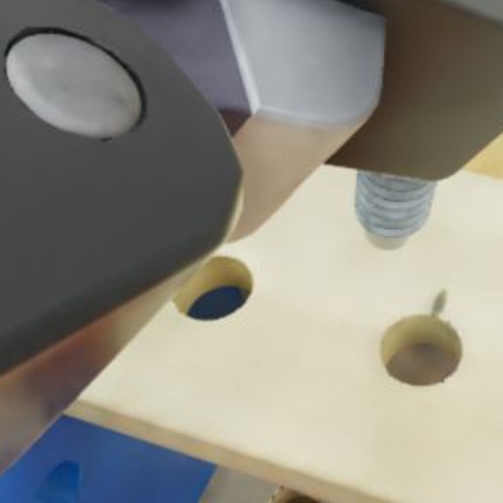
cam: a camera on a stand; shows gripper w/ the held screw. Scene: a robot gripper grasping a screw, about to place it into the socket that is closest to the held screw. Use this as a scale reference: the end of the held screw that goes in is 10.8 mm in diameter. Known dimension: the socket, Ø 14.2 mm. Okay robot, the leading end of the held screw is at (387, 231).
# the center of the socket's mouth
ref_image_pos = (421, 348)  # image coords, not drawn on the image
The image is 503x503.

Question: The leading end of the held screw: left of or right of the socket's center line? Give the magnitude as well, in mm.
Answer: Left, 4.4 mm

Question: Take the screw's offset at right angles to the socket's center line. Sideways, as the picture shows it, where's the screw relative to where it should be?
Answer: Too far left

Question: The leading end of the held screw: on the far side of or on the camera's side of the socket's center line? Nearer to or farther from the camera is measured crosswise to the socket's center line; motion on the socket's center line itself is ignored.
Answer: Far side

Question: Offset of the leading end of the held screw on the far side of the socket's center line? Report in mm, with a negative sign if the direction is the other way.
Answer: +4.0

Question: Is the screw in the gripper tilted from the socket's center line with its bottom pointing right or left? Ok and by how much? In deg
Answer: Left, 7.8 degrees

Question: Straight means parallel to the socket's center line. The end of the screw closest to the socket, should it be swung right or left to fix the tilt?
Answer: It should be swung right.

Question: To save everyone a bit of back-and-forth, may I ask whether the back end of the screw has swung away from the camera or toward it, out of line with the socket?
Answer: Toward

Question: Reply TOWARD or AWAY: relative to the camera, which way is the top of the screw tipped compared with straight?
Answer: TOWARD
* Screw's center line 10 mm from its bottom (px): (393, 196)
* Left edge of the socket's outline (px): (379, 351)
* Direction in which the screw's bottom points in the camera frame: [-0.17, 0.51, 0.84]
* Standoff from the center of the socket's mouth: 28.5 mm
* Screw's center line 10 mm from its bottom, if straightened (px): (383, 187)
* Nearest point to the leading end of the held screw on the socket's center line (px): (417, 250)
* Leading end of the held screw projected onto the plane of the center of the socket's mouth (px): (395, 330)
